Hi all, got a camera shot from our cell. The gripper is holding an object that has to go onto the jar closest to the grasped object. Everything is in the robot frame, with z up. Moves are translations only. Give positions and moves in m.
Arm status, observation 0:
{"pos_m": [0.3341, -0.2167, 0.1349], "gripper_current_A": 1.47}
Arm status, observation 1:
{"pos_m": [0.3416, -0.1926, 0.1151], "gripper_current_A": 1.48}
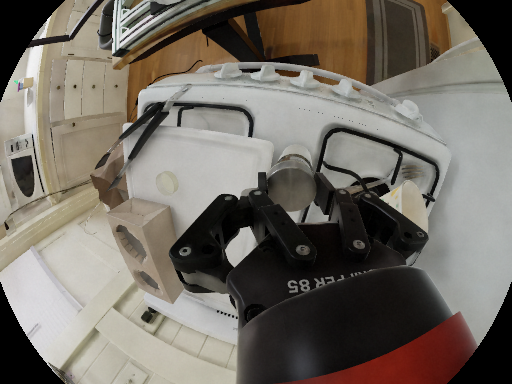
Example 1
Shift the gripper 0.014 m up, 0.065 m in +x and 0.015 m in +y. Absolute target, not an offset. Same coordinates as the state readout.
[0.4066, -0.1776, 0.1291]

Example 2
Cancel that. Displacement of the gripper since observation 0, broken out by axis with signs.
[0.0075, 0.0241, -0.0198]
